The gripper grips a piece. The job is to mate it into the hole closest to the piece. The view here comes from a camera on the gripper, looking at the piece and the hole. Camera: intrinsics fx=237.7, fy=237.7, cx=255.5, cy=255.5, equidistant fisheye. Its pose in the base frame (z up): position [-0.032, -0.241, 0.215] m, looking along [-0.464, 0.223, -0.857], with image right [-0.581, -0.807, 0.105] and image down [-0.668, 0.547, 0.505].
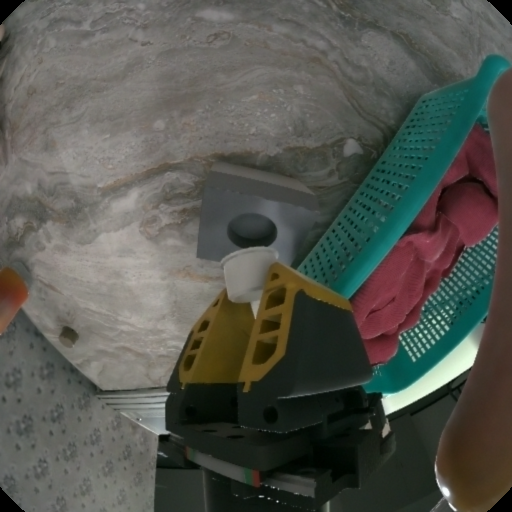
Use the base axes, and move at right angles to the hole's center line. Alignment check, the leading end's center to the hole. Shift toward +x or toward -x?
-x
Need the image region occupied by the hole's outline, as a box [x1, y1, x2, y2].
[226, 213, 277, 250]
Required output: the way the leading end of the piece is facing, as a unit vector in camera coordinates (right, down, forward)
[-0.20, -0.91, 0.36]
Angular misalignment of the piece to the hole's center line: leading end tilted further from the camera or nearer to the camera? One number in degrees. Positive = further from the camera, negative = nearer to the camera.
-19
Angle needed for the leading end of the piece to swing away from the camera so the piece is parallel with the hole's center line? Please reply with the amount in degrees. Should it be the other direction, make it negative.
19
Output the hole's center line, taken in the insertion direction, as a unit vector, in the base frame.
[0.18, -0.30, -0.94]
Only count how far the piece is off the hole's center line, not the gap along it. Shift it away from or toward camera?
Away
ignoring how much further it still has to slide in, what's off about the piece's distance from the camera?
it's too close
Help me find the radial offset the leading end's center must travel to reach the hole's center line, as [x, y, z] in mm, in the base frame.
[-12.7, 9.3, -5.3]
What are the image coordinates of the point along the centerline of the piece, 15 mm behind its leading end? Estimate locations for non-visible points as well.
[254, 285]
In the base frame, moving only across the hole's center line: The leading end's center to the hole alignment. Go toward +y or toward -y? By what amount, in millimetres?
9.3 mm +y
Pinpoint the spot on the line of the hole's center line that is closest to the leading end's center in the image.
[248, 277]
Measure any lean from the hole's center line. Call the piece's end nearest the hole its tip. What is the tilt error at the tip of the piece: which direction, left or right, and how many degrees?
Left, 15°
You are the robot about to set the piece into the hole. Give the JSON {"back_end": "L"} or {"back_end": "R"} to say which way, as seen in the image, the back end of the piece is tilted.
{"back_end": "R"}
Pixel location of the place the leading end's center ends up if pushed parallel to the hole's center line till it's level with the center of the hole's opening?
[252, 215]
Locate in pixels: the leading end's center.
[249, 259]
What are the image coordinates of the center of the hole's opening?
[252, 232]
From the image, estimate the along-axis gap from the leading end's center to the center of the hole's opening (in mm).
39.0
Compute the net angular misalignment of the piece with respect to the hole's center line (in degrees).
24
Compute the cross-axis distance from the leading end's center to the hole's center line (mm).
16.6
